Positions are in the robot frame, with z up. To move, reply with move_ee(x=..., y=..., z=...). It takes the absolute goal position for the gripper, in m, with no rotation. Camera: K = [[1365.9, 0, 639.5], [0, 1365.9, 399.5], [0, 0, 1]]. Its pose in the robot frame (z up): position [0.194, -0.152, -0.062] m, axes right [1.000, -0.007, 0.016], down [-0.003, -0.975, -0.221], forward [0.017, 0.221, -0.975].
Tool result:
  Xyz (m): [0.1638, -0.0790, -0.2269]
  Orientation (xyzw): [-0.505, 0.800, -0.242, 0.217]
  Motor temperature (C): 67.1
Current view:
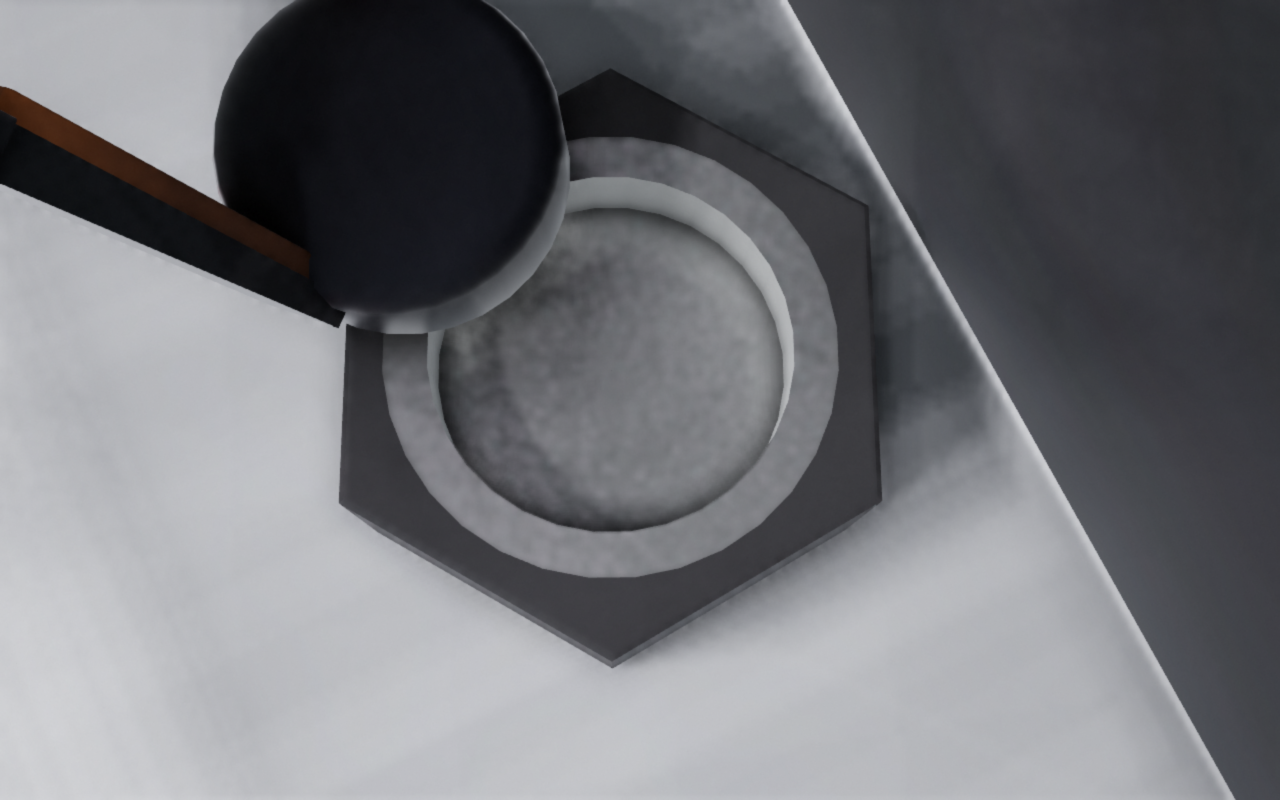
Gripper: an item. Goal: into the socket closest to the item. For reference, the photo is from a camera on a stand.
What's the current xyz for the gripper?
[0.1638, -0.0790, -0.2269]
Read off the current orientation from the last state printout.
[-0.505, 0.800, -0.242, 0.217]
